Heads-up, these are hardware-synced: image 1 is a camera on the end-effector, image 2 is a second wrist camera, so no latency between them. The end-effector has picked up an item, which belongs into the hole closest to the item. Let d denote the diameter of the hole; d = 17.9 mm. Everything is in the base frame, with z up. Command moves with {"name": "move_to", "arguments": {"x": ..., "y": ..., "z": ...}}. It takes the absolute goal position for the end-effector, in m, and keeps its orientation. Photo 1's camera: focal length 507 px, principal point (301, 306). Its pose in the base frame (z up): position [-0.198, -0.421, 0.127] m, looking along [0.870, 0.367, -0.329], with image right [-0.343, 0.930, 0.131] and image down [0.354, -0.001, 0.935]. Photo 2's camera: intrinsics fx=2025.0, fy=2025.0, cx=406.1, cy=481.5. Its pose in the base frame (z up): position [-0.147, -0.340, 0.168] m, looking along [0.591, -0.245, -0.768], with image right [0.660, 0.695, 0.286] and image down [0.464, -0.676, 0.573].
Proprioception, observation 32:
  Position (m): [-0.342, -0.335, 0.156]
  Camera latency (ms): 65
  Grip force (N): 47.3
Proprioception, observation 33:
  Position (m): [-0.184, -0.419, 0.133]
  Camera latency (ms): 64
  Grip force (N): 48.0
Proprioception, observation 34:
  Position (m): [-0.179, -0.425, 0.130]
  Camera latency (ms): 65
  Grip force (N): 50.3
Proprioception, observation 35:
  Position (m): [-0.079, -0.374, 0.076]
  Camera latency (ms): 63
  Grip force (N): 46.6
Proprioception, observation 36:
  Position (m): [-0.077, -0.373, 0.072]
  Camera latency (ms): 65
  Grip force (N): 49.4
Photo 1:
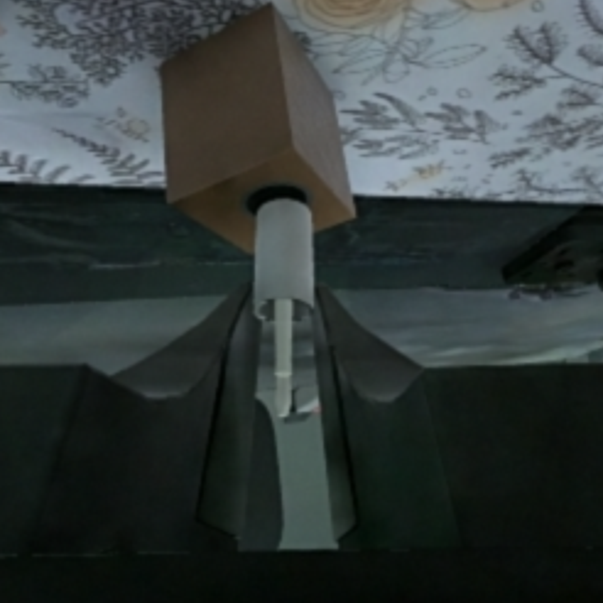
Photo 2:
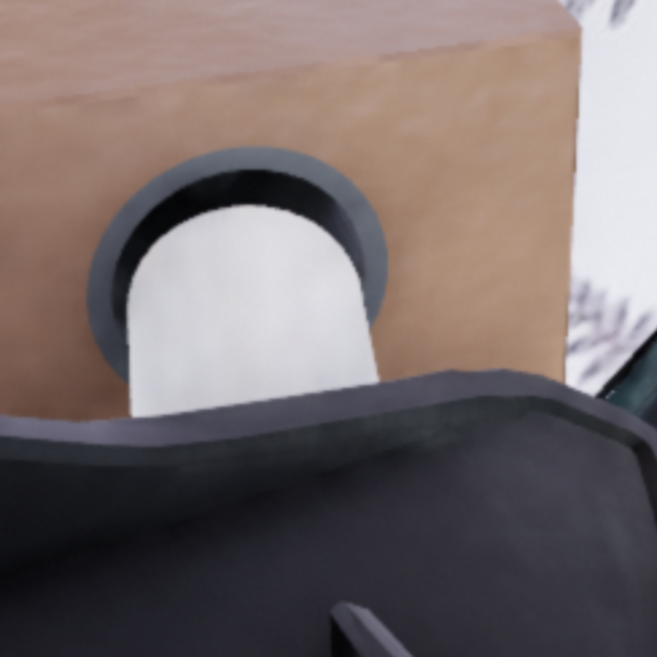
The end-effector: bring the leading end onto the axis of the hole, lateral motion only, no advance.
{"name": "move_to", "arguments": {"x": -0.075, "y": -0.374, "z": 0.072}}
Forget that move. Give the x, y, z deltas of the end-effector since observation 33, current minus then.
[0.107, 0.046, -0.061]
